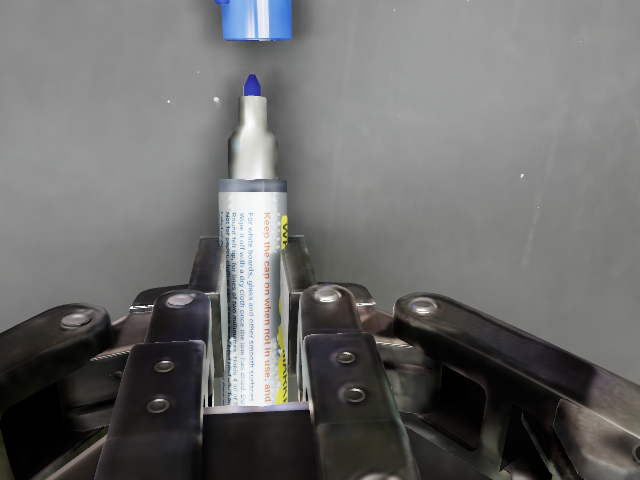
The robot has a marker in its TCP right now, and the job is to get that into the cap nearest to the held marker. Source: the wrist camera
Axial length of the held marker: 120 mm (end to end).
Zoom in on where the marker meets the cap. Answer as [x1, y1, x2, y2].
[150, 0, 340, 190]
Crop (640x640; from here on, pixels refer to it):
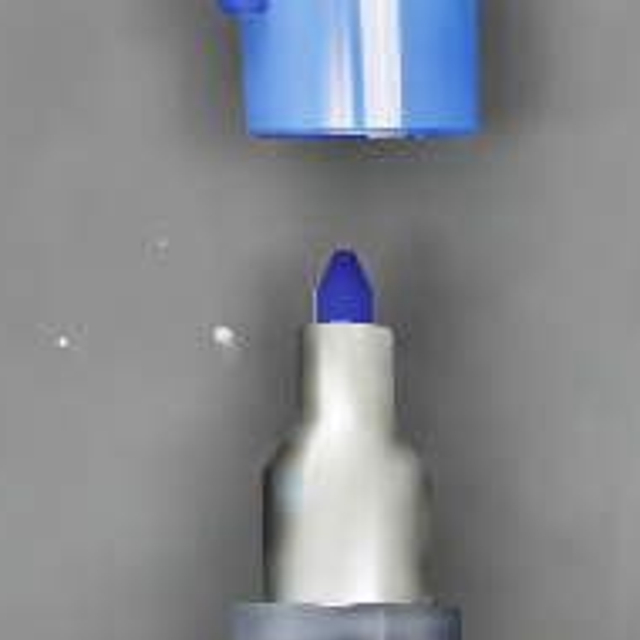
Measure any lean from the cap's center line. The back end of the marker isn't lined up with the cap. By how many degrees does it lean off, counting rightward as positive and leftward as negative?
-2°
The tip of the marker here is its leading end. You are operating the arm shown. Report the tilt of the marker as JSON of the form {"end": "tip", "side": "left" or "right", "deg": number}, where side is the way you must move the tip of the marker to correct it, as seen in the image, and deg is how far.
{"end": "tip", "side": "left", "deg": 2}
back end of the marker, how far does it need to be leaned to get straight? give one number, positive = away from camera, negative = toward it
+14°
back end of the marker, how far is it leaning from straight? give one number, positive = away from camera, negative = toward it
-14°
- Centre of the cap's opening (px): (363, 135)
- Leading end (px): (344, 247)
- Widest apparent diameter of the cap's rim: 171 px
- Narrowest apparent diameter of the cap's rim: 4 px
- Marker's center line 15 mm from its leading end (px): (345, 445)
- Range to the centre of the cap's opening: 15.7 cm
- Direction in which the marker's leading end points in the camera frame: [0.00, -1.00, -0.07]
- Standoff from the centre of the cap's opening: 8 mm
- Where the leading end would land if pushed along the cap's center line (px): (339, 134)
